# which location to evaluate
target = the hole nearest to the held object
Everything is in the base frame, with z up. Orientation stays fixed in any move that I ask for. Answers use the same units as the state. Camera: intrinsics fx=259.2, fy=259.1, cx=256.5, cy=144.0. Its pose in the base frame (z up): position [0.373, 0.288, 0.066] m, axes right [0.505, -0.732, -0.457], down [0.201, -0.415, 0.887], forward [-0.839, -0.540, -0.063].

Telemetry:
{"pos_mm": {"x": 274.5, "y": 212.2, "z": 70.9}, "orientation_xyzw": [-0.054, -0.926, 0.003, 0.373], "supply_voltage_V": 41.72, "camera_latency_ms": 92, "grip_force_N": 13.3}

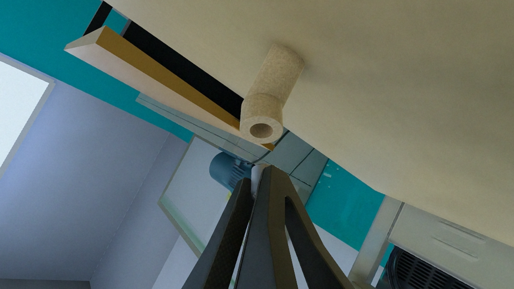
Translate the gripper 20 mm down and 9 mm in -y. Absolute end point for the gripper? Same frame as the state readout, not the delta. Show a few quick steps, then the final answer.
Now at {"x": 274.5, "y": 212.2, "z": 70.9}
Move by {"x": 0.0, "y": -9.0, "z": -20.0}
x: 274.5 + 0.0 = 274.5
y: 212.2 - 9.0 = 203.2
z: 70.9 - 20.0 = 50.9
So: {"x": 274.5, "y": 203.2, "z": 50.9}

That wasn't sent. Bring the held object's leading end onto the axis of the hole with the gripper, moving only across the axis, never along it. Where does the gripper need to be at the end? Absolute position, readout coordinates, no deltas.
{"x": 271.5, "y": 210.5, "z": 73.5}
